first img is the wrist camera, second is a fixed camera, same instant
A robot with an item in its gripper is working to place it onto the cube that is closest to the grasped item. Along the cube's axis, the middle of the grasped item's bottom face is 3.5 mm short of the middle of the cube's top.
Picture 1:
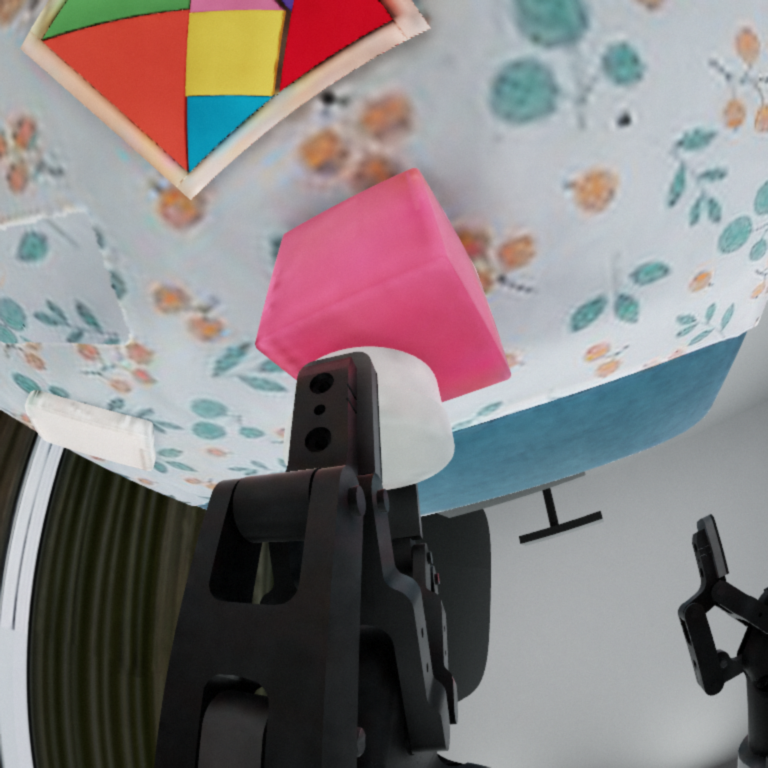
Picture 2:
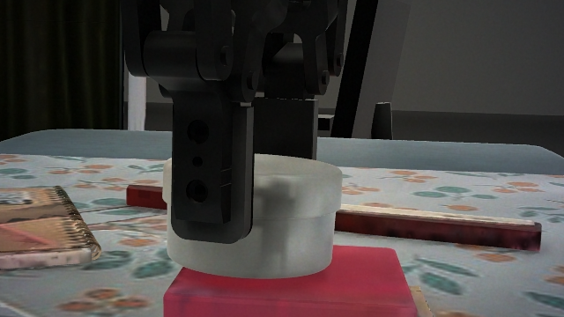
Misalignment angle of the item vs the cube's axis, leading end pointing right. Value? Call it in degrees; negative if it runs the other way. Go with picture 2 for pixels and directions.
-1
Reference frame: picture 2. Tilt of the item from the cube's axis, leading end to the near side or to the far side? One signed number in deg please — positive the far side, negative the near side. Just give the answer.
-1
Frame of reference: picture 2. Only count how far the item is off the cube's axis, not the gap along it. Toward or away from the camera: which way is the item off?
Toward the camera
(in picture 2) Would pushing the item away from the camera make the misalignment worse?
No
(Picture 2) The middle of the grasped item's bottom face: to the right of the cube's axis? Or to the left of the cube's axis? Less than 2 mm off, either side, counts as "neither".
Left
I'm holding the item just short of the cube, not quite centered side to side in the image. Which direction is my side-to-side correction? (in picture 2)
Rightward.
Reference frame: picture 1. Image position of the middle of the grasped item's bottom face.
(366, 390)
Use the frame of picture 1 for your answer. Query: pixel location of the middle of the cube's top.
(394, 363)
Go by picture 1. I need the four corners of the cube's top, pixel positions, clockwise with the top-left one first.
(251, 346), (455, 250), (512, 379), (358, 431)
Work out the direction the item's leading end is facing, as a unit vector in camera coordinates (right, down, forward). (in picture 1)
[-0.07, -0.79, 0.61]
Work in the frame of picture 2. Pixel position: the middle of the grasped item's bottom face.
(249, 258)
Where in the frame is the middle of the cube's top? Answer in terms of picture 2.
(295, 267)
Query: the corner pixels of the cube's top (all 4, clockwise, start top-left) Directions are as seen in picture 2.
(201, 237), (404, 246), (417, 308), (157, 294)
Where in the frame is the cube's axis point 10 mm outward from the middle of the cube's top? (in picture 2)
(296, 237)
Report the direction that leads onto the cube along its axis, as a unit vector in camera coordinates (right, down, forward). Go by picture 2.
[-0.03, 0.99, 0.15]
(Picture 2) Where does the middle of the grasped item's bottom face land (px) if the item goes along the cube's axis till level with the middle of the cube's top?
(248, 269)
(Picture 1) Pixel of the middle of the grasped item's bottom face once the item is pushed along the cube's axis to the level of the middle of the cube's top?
(366, 383)
